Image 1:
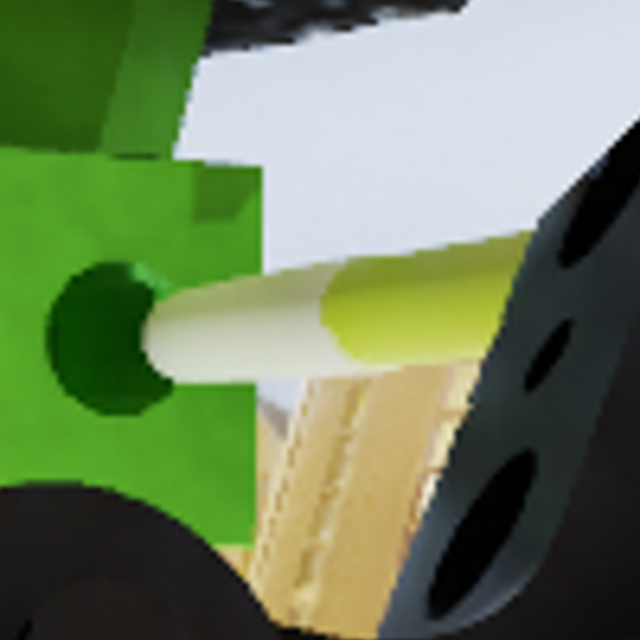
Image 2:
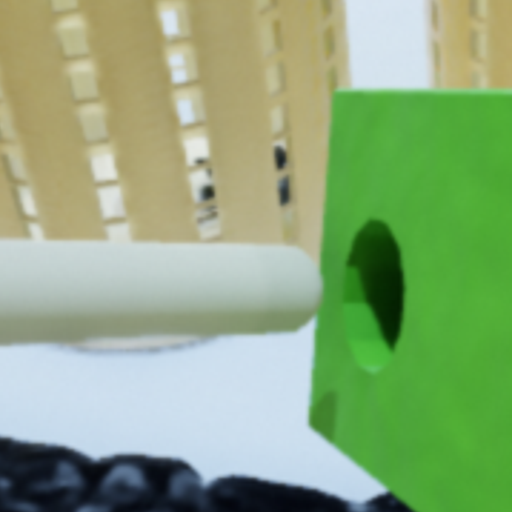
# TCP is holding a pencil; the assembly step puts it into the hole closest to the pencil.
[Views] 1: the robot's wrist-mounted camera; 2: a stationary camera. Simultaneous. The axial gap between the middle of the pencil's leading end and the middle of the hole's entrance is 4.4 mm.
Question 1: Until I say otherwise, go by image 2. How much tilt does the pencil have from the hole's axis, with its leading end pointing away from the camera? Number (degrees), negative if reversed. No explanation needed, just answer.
+12.7

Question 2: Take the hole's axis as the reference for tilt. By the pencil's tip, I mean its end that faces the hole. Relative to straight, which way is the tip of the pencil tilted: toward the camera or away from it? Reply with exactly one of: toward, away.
away

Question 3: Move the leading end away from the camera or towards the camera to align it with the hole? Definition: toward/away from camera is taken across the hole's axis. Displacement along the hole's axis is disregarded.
Towards

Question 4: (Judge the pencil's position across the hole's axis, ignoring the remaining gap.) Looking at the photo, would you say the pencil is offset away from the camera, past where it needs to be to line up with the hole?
Yes
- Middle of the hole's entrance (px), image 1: [119, 338]
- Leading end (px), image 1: [183, 337]
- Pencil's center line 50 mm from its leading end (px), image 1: [331, 318]
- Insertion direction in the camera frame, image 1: [-0.48, 0.01, 0.88]
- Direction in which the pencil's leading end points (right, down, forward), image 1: [-0.28, 0.01, 0.96]
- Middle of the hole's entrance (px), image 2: [371, 295]
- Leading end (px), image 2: [306, 289]
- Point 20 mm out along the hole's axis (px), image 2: [134, 292]
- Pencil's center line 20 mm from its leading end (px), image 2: [84, 291]
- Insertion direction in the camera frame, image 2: [0.94, 0.00, 0.34]
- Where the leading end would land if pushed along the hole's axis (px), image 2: [354, 289]
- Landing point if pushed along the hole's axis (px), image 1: [161, 339]

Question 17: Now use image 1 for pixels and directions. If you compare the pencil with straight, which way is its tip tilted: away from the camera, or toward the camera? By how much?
Away from the camera, 12.8 degrees

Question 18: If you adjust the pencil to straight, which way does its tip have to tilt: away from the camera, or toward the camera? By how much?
Toward the camera, 12.8 degrees
